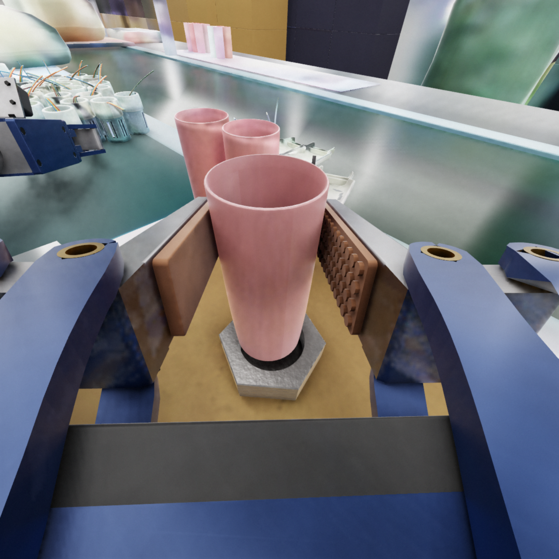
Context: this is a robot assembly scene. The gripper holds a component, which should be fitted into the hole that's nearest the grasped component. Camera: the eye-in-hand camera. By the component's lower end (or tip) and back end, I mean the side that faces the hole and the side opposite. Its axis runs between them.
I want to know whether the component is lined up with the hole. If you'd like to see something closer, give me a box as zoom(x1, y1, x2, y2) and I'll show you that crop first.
zoom(100, 130, 410, 440)
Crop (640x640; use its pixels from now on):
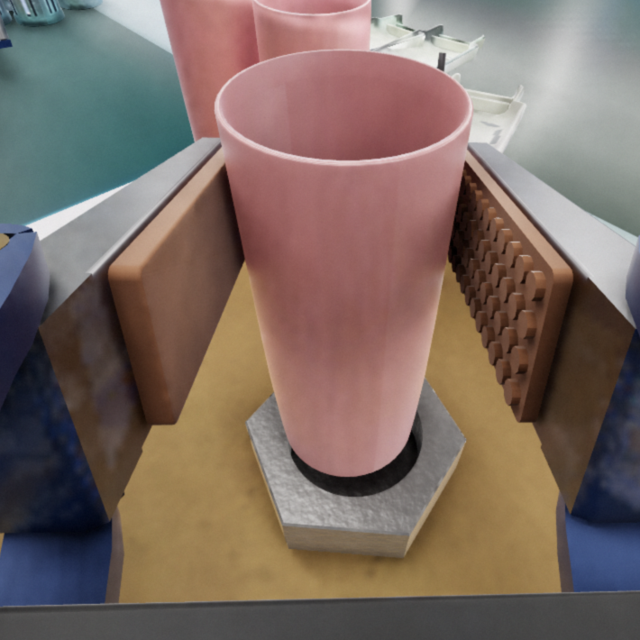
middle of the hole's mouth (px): [355, 429]
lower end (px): [348, 417]
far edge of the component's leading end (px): [349, 366]
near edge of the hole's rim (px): [354, 497]
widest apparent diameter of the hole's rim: 135 px
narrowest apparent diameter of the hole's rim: 122 px
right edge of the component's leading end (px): [411, 418]
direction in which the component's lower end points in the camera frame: [-0.03, 0.68, 0.73]
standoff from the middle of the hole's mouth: 0.4 mm
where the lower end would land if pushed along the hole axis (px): [348, 418]

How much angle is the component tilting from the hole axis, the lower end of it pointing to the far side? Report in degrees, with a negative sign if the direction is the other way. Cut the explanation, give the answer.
-1

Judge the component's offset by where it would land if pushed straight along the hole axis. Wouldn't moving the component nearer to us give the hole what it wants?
Yes

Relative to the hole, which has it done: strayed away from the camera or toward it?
away

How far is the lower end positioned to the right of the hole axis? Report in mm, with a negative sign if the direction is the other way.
-2.0
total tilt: 1°
